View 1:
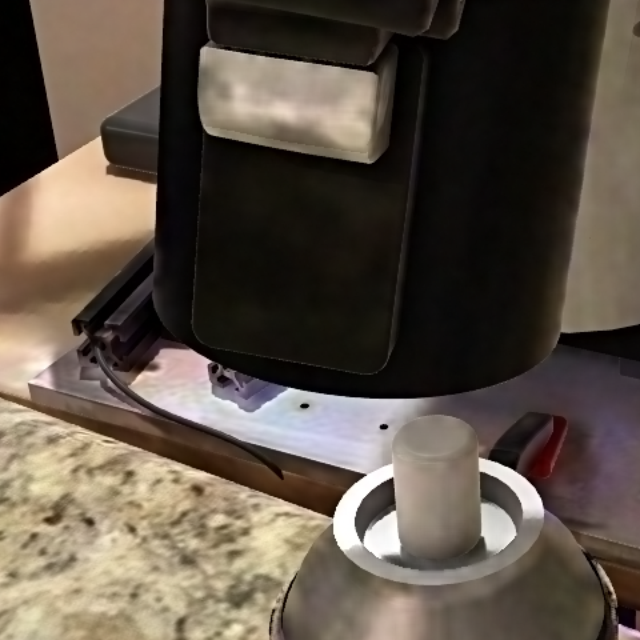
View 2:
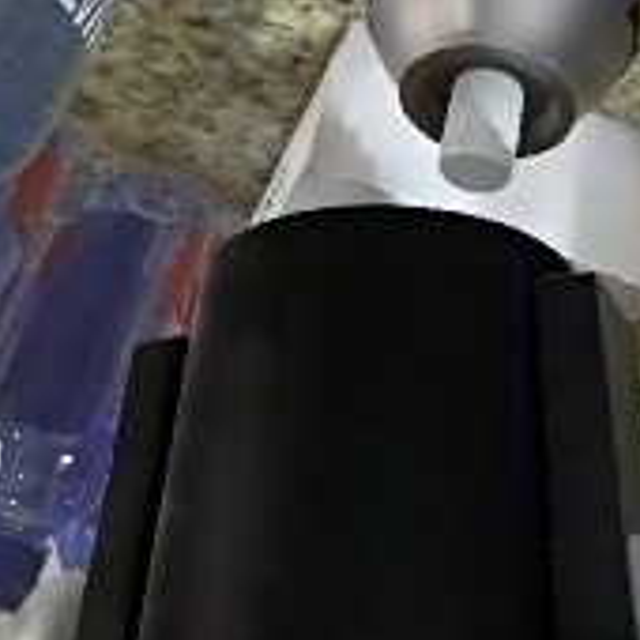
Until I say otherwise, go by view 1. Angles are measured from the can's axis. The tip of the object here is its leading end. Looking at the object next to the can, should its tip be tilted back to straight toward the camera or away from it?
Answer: Its tip should be tilted back away from the camera.
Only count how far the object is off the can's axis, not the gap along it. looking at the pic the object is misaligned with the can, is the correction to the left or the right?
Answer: to the right
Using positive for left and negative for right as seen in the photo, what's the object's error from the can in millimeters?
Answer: +8.5 mm
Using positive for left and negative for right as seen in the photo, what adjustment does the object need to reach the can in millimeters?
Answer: -8.5 mm
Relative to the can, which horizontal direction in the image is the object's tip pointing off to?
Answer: Left
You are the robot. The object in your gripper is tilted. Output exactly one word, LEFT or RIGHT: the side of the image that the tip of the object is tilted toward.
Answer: LEFT
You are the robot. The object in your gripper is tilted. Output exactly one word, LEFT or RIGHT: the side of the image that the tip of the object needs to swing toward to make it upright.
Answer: RIGHT
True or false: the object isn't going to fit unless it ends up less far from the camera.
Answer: False
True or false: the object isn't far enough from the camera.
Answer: True
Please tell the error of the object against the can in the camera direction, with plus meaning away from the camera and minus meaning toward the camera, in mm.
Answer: -4.2 mm
